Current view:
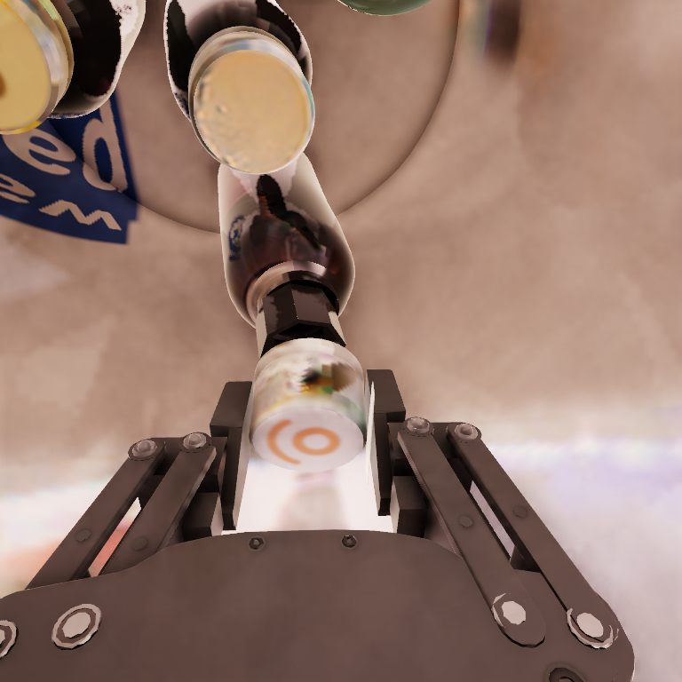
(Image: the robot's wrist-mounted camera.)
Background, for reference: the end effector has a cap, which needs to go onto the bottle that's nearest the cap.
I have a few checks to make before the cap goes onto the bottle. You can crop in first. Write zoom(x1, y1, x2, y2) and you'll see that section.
zoom(210, 250, 410, 450)
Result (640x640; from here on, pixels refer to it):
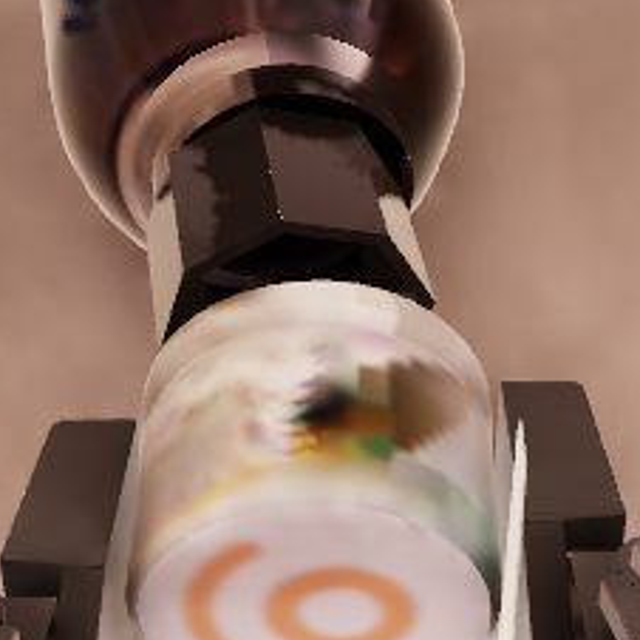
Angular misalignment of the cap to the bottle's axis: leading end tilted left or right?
right
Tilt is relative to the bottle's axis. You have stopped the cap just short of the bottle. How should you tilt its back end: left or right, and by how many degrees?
Right, 9.8°
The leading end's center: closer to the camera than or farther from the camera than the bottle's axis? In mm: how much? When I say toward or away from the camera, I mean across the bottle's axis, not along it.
closer, 0.3 mm
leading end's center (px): (319, 412)
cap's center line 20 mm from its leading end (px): (315, 602)
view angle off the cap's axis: 48.1°
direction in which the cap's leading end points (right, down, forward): [-0.03, -0.69, 0.73]
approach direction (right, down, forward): [-0.20, -0.67, 0.71]
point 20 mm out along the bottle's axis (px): (331, 489)
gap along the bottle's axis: 11.4 mm
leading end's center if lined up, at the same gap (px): (316, 415)
